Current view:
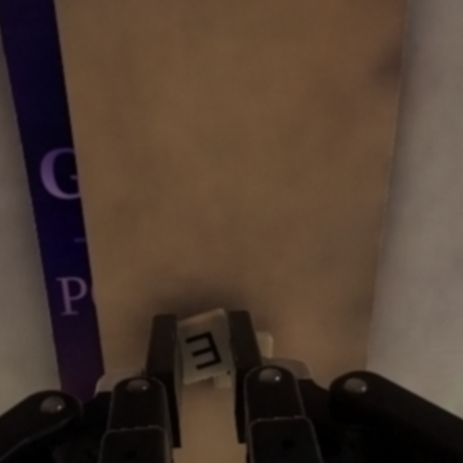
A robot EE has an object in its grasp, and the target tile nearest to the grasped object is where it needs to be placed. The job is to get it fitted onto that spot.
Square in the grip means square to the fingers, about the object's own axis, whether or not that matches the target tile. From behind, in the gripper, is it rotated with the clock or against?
against
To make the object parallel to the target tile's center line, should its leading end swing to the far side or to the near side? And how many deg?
Near side, 6°
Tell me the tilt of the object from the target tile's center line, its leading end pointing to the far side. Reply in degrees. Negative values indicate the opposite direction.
6
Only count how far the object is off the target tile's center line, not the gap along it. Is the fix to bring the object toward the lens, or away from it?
Away from the lens, 13.5 mm.
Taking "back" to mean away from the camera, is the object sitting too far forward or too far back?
too far forward
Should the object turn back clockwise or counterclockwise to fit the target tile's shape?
clockwise
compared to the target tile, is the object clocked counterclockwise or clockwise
counterclockwise
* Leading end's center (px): (203, 343)
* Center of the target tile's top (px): (243, 363)
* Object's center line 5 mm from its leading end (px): (203, 350)
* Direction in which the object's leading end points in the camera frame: [-0.06, -0.38, 0.92]
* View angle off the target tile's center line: 34°
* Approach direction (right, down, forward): [-0.10, -0.46, 0.88]
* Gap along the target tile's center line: 5.0 mm
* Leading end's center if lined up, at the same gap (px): (245, 372)
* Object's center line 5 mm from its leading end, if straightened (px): (204, 351)
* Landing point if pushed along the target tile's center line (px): (202, 335)
